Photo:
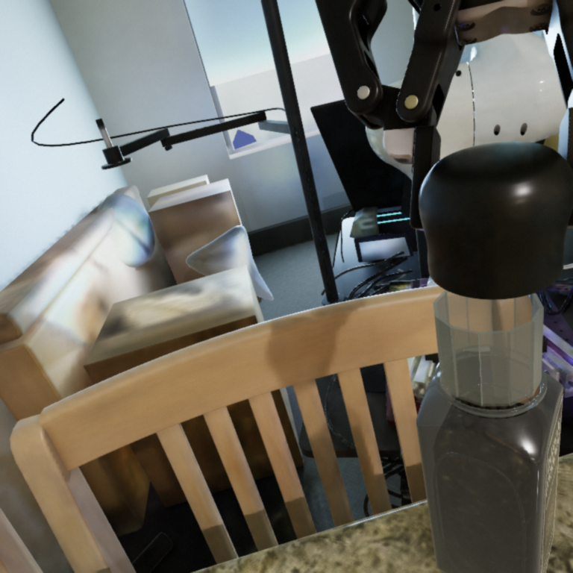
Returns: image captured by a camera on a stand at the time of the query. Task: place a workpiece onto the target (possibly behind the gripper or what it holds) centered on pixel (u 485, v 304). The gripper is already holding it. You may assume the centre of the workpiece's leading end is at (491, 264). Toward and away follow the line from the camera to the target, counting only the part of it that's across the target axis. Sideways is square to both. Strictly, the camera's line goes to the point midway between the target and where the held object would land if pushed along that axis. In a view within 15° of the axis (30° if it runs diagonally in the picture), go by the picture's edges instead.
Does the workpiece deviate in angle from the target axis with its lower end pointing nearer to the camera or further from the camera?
Further

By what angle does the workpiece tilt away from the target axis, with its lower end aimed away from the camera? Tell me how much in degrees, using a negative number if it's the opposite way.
4
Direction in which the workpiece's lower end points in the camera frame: [0.25, 0.82, 0.51]
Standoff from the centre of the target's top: 18.2 mm
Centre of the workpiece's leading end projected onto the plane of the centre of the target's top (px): (492, 304)
